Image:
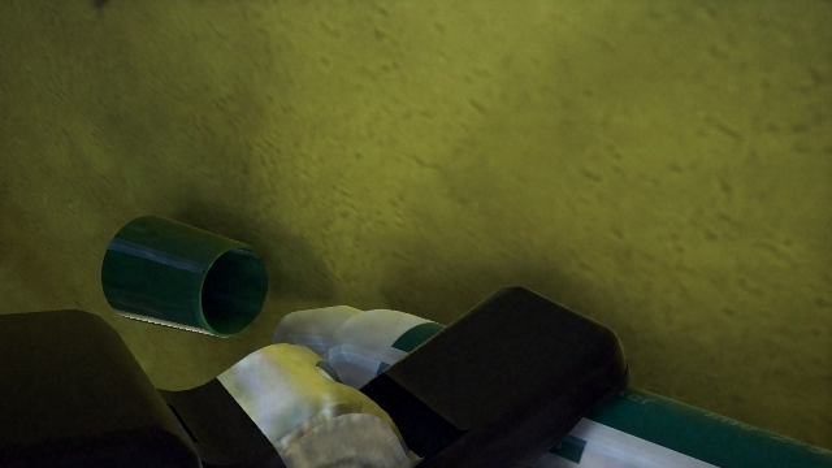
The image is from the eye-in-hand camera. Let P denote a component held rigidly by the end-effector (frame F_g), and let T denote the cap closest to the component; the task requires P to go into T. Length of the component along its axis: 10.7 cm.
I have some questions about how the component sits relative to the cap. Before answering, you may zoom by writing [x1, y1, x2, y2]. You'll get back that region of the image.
[70, 118, 420, 468]
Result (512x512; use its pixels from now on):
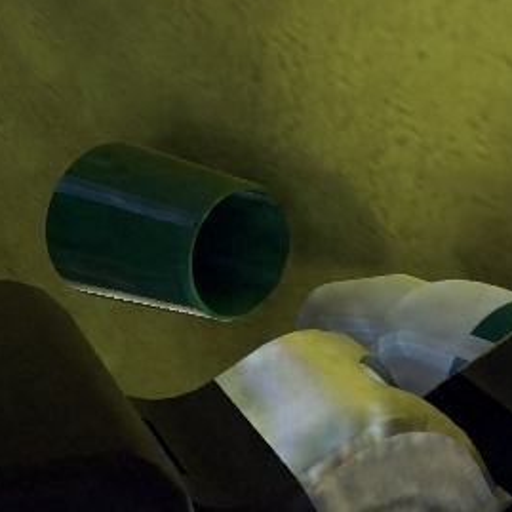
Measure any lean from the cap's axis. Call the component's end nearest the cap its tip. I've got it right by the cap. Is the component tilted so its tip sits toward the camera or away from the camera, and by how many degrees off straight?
Tip away from the camera, 9°
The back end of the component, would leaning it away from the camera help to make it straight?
Yes
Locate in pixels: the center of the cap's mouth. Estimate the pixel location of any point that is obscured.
(241, 253)
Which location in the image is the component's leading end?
(327, 319)
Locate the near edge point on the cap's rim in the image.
(195, 239)
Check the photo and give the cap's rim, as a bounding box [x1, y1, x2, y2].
[191, 189, 287, 316]
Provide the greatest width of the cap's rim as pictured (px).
130 px
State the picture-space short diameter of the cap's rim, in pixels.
91 px
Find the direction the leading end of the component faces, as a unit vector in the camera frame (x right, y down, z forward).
[-0.70, -0.17, 0.69]
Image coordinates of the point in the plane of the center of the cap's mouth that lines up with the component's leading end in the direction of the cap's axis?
(227, 291)
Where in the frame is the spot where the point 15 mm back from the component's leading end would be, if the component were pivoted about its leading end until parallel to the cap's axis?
(438, 351)
